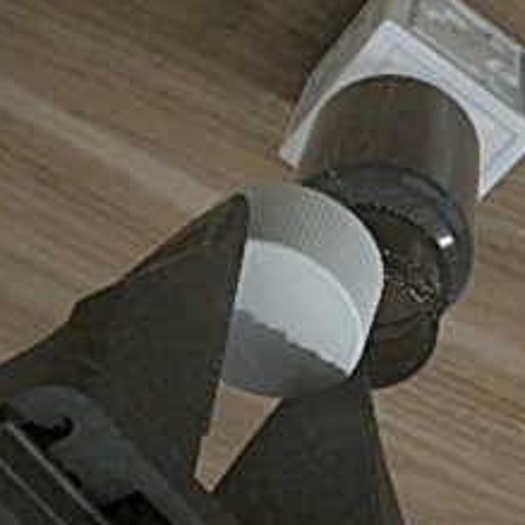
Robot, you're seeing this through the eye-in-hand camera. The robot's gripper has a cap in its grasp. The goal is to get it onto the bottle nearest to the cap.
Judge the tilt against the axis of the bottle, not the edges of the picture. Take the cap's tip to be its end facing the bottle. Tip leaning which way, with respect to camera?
Toward the camera.
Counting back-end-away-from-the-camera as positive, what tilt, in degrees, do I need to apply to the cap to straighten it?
-3 degrees
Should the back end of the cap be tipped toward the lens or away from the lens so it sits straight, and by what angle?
Toward the lens, 3°
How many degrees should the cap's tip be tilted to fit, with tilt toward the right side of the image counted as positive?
-4°
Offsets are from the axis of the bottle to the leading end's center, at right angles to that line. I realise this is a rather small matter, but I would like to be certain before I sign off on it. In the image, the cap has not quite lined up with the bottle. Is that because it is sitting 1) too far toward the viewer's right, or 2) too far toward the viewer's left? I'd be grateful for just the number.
2
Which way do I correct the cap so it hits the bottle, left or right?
right
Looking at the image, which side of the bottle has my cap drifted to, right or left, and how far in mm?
Left, 16.5 mm
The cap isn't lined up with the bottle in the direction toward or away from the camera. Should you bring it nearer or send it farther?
Farther
